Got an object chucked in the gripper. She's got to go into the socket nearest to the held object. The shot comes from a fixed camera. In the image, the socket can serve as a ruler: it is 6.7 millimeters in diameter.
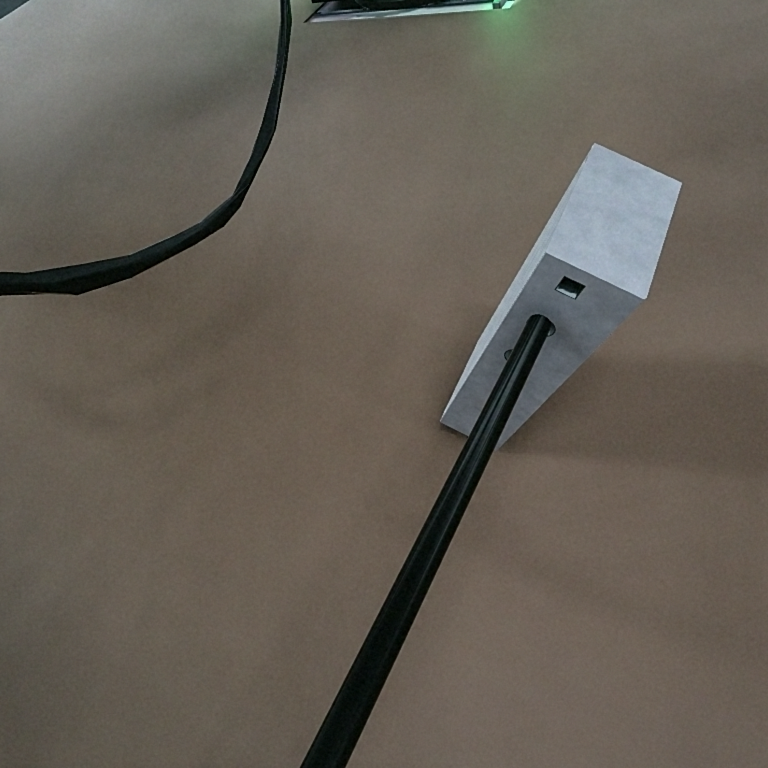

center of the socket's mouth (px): [540, 326]
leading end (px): [539, 323]
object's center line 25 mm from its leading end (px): [504, 394]
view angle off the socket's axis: 51 deg
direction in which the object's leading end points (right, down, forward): [0.46, -0.68, 0.57]
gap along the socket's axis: 2 mm
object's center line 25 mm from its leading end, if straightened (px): [505, 405]
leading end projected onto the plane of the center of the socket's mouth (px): [542, 317]
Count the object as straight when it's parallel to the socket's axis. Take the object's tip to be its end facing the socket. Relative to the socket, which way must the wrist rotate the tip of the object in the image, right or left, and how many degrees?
Left, 2 degrees
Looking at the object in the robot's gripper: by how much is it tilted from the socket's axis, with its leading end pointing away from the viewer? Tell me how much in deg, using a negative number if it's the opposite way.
8
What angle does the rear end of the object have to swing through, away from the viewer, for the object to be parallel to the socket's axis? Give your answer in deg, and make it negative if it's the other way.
8
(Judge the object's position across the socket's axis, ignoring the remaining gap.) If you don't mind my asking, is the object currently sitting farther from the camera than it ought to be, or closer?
closer
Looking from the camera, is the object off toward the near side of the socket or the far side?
Near side
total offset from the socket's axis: 4 mm
